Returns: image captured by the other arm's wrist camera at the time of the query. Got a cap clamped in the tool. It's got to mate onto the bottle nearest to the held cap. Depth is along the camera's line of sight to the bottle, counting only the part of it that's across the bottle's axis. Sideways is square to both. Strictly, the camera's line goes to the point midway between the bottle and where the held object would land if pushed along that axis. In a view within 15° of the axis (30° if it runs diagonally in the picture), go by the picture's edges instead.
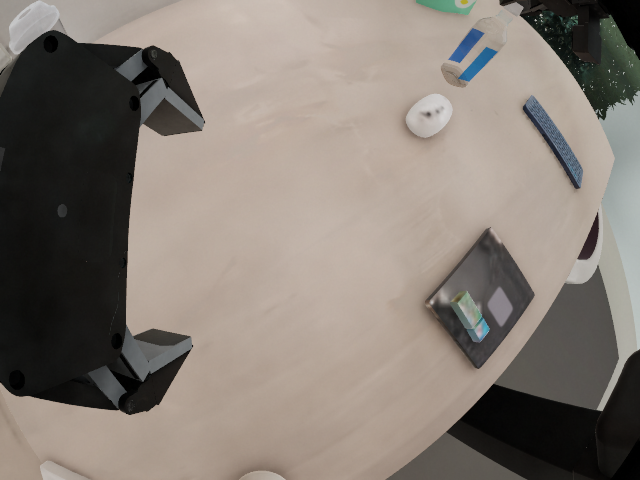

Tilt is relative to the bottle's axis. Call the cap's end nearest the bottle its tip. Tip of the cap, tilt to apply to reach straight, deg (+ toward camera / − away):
-11°
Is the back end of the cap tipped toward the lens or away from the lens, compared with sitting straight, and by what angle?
Away from the lens, 11°
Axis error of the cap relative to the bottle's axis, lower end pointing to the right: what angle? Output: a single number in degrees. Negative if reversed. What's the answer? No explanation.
9
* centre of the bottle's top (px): (506, 14)
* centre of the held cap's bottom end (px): (510, 12)
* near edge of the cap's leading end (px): (509, 12)
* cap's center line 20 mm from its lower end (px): (515, 4)
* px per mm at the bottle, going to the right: 0.6
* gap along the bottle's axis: 8.8 mm
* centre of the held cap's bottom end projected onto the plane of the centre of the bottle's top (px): (507, 15)
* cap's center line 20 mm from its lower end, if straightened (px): (516, 5)
